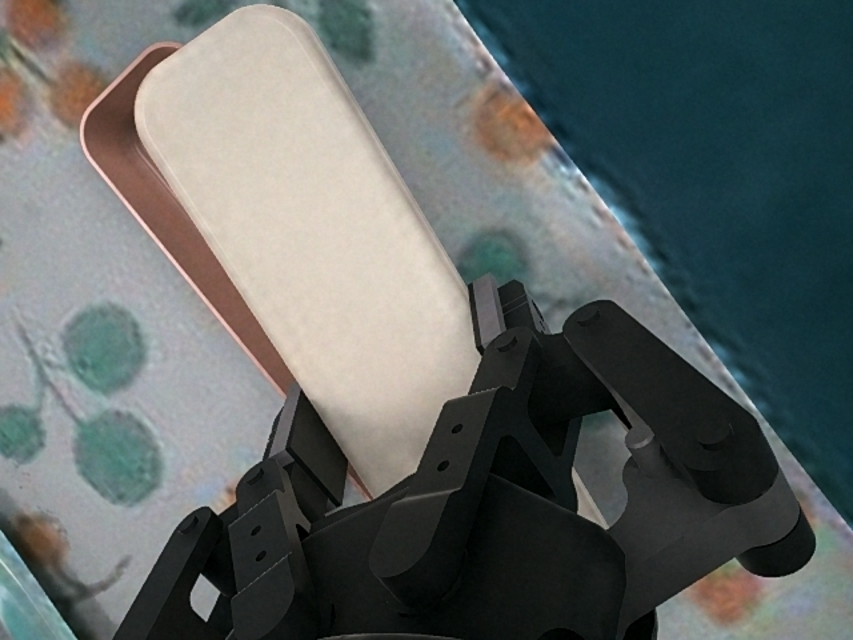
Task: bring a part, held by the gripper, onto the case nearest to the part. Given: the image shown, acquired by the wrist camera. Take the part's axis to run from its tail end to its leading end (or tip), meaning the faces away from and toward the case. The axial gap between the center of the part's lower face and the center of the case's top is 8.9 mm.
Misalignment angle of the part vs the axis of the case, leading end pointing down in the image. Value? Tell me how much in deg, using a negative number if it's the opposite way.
-1
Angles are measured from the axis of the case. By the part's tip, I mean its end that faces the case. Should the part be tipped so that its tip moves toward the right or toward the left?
Its tip should move toward the right.
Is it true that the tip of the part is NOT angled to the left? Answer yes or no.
no
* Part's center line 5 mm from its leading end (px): (405, 379)
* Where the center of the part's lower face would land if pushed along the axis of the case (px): (413, 364)
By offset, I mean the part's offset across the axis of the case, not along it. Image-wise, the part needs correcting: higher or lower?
Higher
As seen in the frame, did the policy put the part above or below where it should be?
Below
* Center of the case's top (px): (334, 349)
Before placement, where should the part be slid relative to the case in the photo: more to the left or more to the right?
It should be slid more to the left.
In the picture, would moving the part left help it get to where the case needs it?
Yes
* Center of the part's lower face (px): (407, 373)
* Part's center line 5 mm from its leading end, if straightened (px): (403, 379)
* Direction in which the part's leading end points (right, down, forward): [0.09, -0.24, 0.97]
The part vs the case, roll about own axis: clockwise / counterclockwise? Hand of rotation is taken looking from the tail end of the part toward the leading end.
Clockwise
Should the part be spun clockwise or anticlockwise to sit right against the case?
anticlockwise
